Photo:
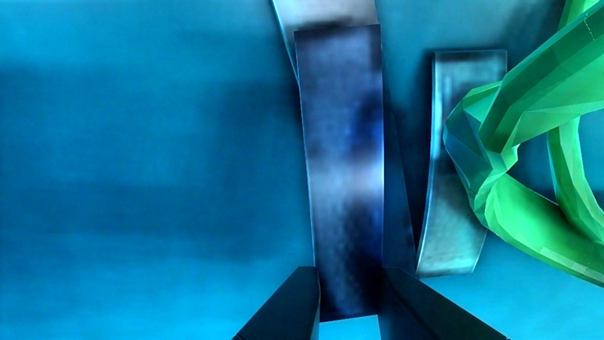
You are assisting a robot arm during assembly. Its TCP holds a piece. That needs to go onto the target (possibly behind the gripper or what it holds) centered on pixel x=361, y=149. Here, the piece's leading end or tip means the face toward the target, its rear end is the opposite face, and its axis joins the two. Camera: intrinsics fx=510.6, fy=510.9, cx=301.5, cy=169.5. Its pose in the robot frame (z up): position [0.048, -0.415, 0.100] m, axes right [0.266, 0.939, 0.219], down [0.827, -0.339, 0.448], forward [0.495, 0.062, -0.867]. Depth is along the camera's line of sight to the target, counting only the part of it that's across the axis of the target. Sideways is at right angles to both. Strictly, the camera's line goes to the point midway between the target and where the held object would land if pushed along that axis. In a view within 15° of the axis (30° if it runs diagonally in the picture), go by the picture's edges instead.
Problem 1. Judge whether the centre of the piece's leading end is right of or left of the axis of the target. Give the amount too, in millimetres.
7.0 mm left

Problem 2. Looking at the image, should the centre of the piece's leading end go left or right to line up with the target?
right

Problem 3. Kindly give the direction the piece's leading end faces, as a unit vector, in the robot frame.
[0.23, 0.04, -0.97]

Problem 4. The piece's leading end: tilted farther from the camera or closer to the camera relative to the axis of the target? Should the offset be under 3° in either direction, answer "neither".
farther

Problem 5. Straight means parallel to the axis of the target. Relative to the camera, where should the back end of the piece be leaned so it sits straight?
Away from the camera

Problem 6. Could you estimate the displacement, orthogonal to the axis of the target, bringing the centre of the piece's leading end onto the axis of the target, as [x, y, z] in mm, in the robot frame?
[-0.2, 7.3, 0.0]

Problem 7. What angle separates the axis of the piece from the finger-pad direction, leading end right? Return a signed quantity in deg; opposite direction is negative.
-6

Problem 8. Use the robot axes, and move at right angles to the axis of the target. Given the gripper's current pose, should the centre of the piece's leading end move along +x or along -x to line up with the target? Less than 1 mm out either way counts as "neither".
neither

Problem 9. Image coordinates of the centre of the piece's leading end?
(343, 182)

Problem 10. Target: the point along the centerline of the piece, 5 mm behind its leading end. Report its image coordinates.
(348, 189)

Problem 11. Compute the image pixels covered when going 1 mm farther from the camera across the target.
3.9

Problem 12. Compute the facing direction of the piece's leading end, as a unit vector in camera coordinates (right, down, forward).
[-0.11, -0.26, 0.96]

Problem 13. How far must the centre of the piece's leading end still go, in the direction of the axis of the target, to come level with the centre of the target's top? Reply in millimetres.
9.6 mm

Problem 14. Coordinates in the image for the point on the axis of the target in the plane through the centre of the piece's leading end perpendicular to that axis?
(376, 168)

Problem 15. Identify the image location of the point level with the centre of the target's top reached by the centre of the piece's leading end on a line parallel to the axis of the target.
(331, 161)
